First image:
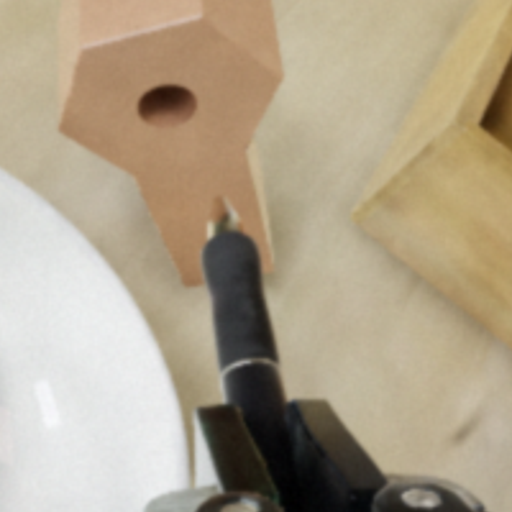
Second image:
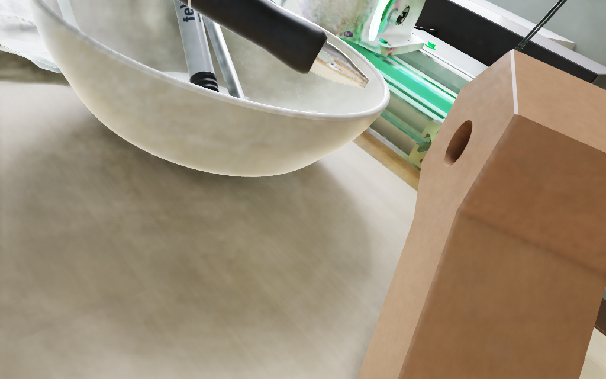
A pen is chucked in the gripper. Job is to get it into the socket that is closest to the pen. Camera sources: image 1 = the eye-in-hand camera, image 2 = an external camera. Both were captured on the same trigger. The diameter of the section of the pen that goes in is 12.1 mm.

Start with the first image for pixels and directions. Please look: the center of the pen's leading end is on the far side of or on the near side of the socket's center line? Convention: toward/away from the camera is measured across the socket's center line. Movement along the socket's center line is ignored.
near side

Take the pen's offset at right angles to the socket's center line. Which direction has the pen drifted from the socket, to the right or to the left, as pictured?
It has drifted to the right.

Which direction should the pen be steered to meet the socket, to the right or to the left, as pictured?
It should be steered to the left.

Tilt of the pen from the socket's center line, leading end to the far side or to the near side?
far side

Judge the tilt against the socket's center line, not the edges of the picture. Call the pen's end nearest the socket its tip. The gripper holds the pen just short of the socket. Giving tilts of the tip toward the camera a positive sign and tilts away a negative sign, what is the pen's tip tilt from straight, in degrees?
-7°

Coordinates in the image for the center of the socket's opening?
[167, 106]

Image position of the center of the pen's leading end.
[219, 199]

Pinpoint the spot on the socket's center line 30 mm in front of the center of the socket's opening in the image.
[175, 208]

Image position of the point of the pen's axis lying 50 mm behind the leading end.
[253, 393]

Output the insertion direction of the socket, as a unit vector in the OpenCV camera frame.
[-0.01, -0.86, 0.51]

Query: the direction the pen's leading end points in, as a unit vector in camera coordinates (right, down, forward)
[-0.03, -0.79, 0.61]

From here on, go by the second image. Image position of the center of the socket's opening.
[457, 143]

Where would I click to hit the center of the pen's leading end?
[366, 84]

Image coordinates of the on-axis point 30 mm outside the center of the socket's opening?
[358, 100]

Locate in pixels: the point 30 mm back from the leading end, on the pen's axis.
[261, 22]

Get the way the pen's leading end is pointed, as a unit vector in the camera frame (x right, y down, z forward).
[0.87, 0.49, 0.09]

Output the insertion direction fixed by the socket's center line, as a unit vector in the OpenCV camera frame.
[0.92, 0.39, 0.05]

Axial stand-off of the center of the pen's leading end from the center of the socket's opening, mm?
30.6 mm

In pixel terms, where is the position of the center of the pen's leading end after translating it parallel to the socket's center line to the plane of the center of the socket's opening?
[476, 132]

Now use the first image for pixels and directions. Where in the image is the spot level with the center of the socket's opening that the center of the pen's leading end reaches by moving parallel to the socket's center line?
[208, 95]

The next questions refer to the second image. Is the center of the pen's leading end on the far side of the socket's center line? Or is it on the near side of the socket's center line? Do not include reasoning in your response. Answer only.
near side
